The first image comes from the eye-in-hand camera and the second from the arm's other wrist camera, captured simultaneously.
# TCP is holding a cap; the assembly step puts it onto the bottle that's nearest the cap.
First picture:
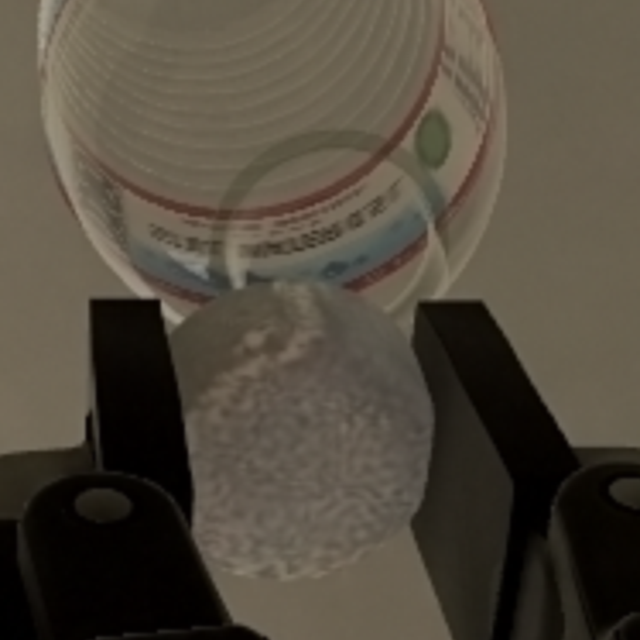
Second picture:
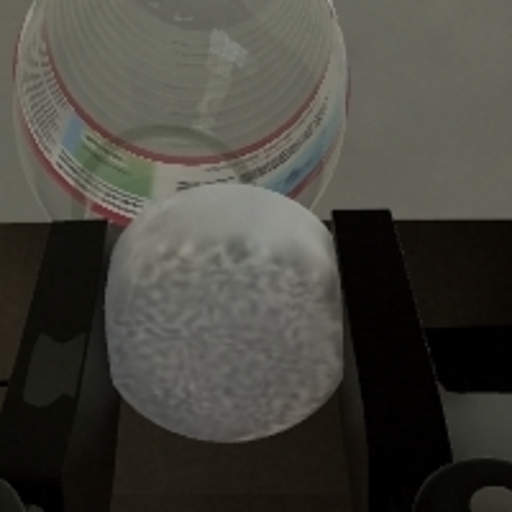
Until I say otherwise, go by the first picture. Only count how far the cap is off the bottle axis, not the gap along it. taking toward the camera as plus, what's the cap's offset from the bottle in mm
-1.0 mm
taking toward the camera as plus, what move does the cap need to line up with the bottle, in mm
+1.0 mm
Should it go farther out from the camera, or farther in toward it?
Farther in toward the camera, 1.0 mm.
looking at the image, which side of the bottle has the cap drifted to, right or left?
left
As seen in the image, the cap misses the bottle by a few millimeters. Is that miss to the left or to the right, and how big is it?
To the left, 10.3 mm
